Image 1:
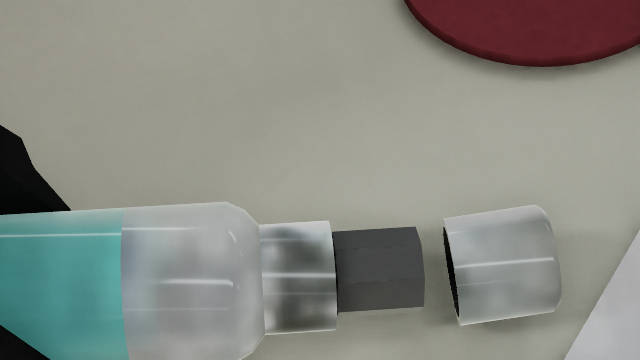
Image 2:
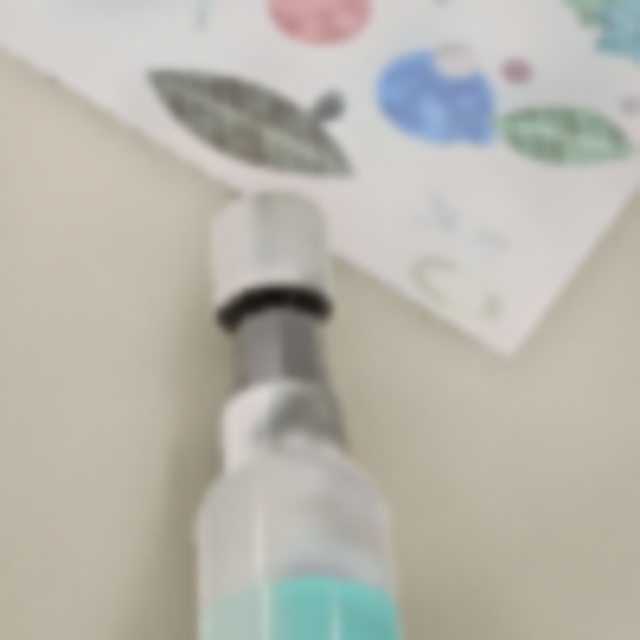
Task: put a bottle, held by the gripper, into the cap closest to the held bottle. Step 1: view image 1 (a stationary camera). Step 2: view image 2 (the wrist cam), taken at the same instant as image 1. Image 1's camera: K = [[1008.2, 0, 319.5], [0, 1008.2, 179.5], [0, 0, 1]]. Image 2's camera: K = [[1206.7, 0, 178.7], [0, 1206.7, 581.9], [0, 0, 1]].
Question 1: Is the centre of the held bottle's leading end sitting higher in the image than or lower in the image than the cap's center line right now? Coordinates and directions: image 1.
higher
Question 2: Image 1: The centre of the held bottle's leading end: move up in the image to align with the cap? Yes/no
no
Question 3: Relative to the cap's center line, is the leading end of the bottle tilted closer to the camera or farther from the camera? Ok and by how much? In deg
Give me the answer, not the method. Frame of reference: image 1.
farther, 7 degrees
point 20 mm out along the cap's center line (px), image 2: [280, 399]
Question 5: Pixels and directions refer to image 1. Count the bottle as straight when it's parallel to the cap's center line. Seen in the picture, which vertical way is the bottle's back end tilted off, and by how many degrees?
Up, 5°
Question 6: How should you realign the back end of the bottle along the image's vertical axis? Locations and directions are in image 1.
Tilt it down
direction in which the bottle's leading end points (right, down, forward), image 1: [1.00, -0.06, 0.07]
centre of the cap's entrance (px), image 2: [274, 314]
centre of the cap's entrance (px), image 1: [451, 271]
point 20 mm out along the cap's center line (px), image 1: [365, 284]
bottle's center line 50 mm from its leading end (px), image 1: [198, 283]
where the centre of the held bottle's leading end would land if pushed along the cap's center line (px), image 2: [275, 305]
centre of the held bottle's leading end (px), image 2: [278, 338]
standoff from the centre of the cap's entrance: 7.7 mm
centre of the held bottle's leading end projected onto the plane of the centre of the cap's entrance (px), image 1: [450, 264]
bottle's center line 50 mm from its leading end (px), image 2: [293, 550]
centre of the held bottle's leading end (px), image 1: [417, 269]
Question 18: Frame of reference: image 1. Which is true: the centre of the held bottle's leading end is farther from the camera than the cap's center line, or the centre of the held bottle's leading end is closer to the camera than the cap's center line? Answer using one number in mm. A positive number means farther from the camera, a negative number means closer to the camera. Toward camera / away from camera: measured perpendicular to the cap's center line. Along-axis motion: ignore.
-3.0
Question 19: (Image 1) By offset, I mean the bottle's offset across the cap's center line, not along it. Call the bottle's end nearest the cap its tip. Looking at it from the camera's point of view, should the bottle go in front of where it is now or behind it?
behind
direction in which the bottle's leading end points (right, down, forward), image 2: [-0.02, -0.90, 0.44]
